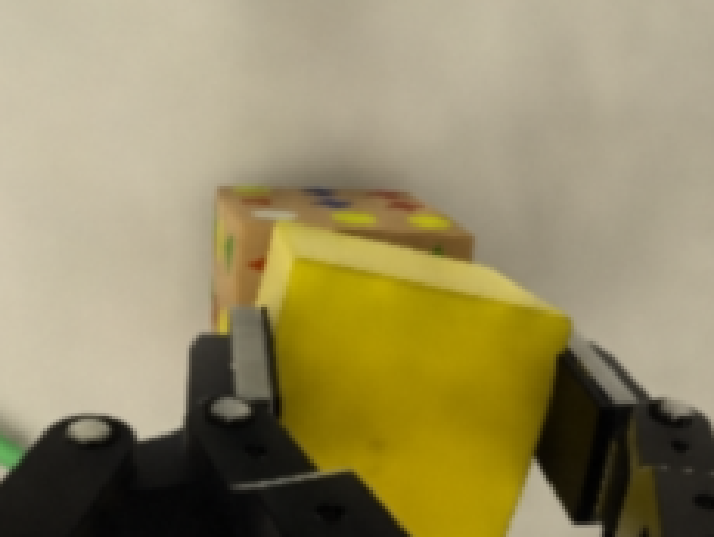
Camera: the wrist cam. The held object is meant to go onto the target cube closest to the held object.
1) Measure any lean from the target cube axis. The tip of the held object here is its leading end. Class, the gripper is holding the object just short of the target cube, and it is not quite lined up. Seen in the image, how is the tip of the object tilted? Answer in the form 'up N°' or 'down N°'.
down 3°
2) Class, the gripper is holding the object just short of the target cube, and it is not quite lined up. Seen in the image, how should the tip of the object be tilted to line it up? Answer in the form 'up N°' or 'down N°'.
up 3°
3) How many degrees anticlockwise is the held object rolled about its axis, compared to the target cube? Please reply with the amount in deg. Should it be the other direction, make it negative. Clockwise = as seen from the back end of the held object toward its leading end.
-9
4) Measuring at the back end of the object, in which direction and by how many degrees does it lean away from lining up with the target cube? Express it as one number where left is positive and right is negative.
+4°
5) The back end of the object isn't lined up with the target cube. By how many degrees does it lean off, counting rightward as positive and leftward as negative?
-4°
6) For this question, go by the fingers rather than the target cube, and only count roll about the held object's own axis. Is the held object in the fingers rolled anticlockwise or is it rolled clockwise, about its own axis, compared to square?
clockwise
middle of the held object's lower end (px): (358,352)
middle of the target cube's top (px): (348,347)
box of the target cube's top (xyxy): [219, 222, 477, 456]
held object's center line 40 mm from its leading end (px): (392,414)
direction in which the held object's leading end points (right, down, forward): [0.05, -0.14, 0.99]
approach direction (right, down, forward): [-0.01, -0.19, 0.98]
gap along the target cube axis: 0.0046 m
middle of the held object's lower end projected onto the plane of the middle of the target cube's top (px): (354,345)
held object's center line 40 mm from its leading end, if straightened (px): (405,426)
